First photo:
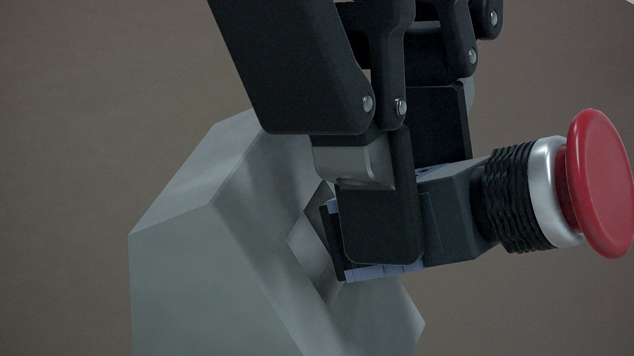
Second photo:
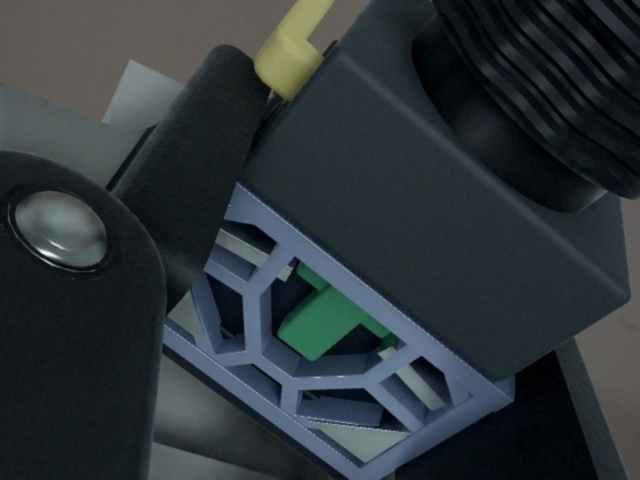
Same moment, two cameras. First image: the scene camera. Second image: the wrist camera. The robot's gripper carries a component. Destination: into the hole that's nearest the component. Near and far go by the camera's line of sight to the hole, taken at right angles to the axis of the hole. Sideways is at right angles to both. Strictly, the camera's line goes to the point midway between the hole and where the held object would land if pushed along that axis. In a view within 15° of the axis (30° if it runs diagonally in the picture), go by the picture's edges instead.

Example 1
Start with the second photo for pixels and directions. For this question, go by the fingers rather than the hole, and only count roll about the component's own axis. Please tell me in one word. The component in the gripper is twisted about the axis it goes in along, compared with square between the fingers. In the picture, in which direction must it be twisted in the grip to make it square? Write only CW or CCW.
CCW
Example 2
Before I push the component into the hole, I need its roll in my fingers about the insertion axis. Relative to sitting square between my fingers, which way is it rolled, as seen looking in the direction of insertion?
Clockwise
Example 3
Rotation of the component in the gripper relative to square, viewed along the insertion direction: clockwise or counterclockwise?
Clockwise
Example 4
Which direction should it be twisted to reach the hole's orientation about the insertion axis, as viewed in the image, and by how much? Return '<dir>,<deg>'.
counterclockwise,18.5
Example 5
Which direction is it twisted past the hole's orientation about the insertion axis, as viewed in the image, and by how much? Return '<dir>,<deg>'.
clockwise,18.5
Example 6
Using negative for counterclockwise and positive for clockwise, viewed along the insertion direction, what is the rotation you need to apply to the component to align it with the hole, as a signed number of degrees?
-18.5°
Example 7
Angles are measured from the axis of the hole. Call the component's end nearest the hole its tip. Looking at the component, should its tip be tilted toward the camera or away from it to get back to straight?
away
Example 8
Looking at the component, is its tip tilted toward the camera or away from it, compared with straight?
toward
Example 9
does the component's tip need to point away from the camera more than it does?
yes
